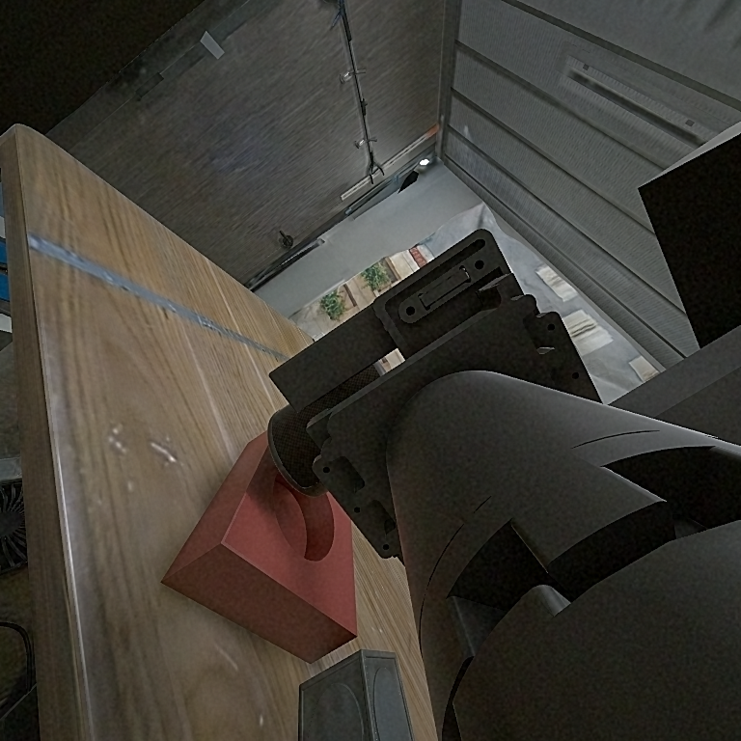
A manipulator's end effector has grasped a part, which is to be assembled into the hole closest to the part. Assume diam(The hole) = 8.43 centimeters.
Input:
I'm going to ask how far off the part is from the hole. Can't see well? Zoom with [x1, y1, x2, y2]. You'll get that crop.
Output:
[70, 280, 390, 600]
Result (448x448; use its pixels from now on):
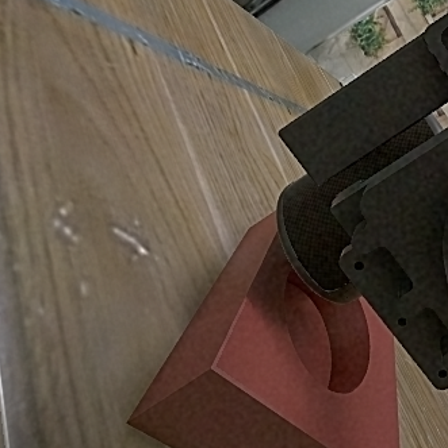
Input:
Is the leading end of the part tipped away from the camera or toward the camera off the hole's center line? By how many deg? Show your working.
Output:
If it were straight, the part would be seen about 61° from end-on
It's seen about 62° from end-on
Its back end leans 62 - 61 = 1° away from the camera, so its leading end points toward the camera
Answer: toward, 1°
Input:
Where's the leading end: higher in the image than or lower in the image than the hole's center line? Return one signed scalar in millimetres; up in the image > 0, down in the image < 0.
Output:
43.0
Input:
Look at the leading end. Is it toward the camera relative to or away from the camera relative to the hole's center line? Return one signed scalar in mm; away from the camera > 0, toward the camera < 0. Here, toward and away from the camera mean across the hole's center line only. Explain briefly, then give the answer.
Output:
Leading end at [320, 240], hole at [331, 316]
Gap along the axis ≈ 27.5 mm
Pushed straight in, it lands at [285, 264]
Its miss has a component of 19.3 px toward the camera
Scale that way ≈ 0.98 px/mm
Offset = 19.3 / 0.98 = 19.7 mm
Answer: -19.7
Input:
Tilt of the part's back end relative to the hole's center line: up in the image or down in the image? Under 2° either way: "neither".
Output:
neither
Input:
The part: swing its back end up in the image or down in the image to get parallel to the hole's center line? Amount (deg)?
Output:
up, 1°
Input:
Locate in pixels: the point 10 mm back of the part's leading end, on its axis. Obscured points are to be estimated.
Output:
[333, 232]
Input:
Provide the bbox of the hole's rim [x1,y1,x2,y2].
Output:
[284, 255, 370, 393]
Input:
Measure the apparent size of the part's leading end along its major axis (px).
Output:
129 px
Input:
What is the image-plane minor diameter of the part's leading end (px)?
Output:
66 px
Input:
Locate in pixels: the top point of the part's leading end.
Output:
[293, 186]
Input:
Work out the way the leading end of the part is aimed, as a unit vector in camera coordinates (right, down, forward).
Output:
[-0.83, 0.55, 0.06]
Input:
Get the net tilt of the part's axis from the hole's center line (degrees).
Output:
1°
